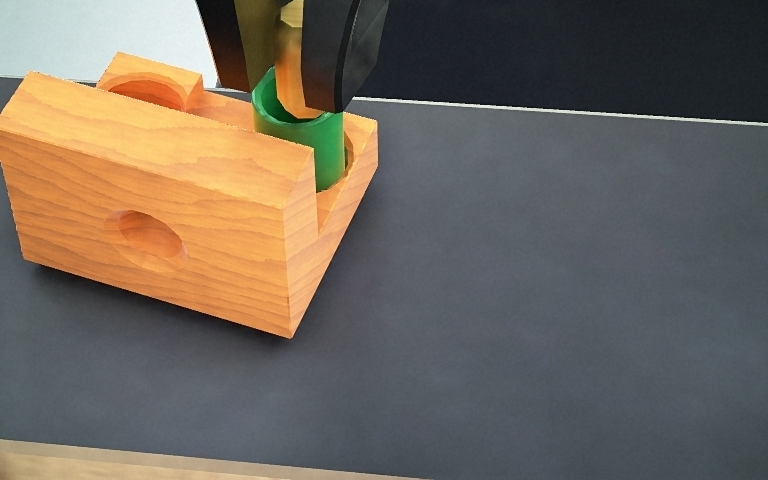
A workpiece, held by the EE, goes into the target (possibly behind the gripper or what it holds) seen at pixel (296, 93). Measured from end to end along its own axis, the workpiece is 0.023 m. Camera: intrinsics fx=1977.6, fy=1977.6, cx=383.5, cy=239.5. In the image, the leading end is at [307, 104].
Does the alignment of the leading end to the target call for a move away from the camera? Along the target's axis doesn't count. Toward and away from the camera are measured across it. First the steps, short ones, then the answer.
Leading end at [307, 104], target at [296, 93]
Gap along the axis ≈ 2.5 mm
Pushed straight in, it lands at [307, 113]
Its miss has a component of 21.4 px towards the camera
Scale that way ≈ 3.73 px/mm
Offset = 21.4 / 3.73 = 5.7 mm
So: yes
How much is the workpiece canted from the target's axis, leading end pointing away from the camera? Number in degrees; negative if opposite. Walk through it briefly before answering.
If it were straight, the workpiece would be seen about 43° from end-on
It's seen about 48° from end-on
Its tail end leans 48 - 43 = 5° away from the camera, so its leading end points towards the camera
So: -5
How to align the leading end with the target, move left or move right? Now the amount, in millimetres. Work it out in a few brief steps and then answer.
Leading end at [307, 104], target at [296, 93]
Gap along the axis ≈ 2.5 mm
Pushed straight in, it lands at [307, 113]
Its miss has a component of 10.3 px right
Scale that way ≈ 5.12 px/mm
Offset = 10.3 / 5.12 = 2.0 mm
So: 2.0 mm left
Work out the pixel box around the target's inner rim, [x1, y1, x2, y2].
[257, 65, 335, 121]
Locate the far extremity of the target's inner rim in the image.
[294, 65]
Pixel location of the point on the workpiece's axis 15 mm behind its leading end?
[303, 45]
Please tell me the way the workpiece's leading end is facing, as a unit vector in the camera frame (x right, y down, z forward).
[0.02, 0.69, 0.72]
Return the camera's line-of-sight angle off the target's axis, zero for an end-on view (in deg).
44
